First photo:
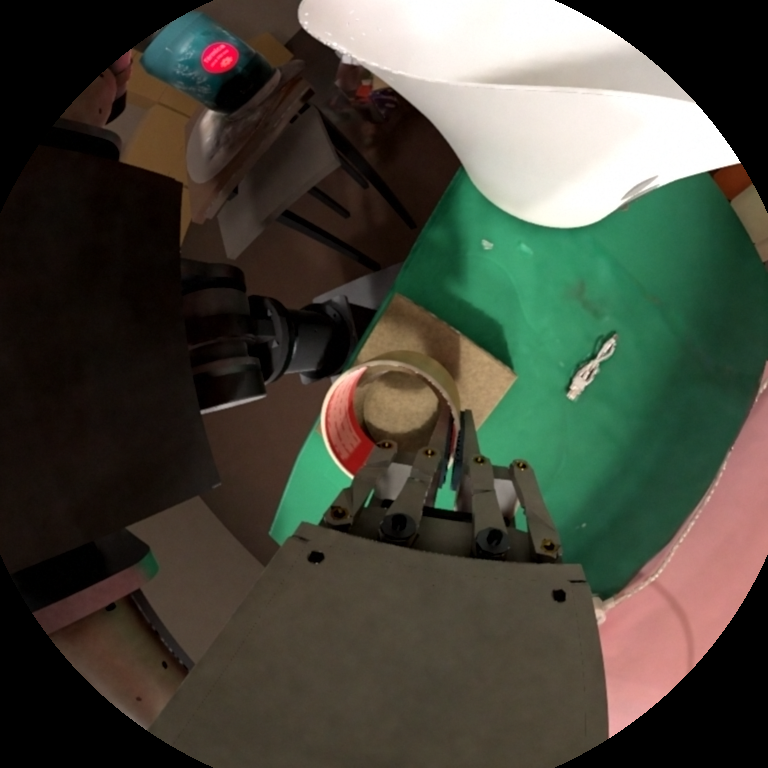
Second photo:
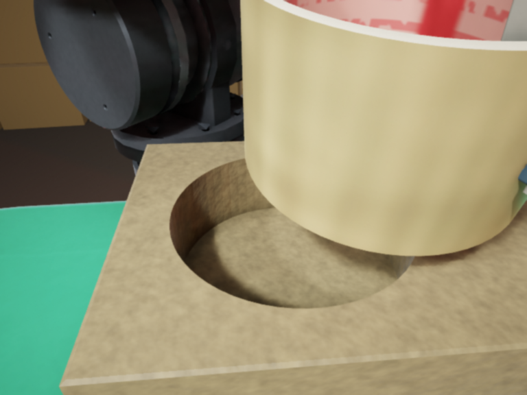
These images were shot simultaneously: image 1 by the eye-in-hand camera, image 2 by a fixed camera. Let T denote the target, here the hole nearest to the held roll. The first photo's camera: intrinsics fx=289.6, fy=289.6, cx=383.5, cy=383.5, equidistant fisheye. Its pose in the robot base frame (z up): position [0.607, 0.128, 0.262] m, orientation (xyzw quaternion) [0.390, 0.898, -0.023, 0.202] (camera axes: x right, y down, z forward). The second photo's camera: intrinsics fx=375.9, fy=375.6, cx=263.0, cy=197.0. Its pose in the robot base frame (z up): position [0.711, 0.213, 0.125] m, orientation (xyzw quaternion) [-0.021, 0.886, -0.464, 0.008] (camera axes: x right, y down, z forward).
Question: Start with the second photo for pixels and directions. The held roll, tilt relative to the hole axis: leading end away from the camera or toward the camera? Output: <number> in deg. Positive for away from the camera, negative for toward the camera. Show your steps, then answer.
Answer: Leading end at [376, 150]
30 mm back along its center line: [402, 55]
If it were straight, that would be at [396, 49]
The difference has a component of 4.8 px toward the camera
At about 0.99 px/mm, that's 4.8 / 0.99 = 4.8 mm
Its tail end leans asin(4.8 / 30) = 9° that way, so its leading end points away from the camera
Answer: 9
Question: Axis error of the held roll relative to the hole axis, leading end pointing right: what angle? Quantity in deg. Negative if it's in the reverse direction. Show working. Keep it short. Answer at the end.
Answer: Leading end at [376, 150]
30 mm back along its center line: [402, 55]
If it were straight, that would be at [396, 49]
The difference has a component of 5.0 px right
At about 4.03 px/mm, that's 5.0 / 4.03 = 1.2 mm
Its tail end leans asin(1.2 / 30) = 2° that way, so its leading end points left
Answer: -2
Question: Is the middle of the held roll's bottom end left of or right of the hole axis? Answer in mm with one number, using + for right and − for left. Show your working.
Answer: Leading end at [376, 150], hole at [292, 210]
Gap along the axis ≈ 24.3 mm
Pushed straight in, it lands at [363, 213]
Its miss has a component of 71.1 px right
Scale that way ≈ 2.93 px/mm
Offset = 71.1 / 2.93 = 24.3 mm
Answer: 24.3
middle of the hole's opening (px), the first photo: [393, 421]
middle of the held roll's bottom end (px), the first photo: [403, 406]
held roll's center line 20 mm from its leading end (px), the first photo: [397, 415]
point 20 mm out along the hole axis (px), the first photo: [384, 427]
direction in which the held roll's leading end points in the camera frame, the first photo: [0.25, -0.22, 0.94]
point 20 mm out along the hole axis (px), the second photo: [295, 160]
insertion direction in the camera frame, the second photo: [-0.01, 0.82, 0.57]
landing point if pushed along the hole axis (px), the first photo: [413, 401]
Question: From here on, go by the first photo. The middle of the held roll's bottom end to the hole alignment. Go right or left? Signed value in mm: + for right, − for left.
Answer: -16.5
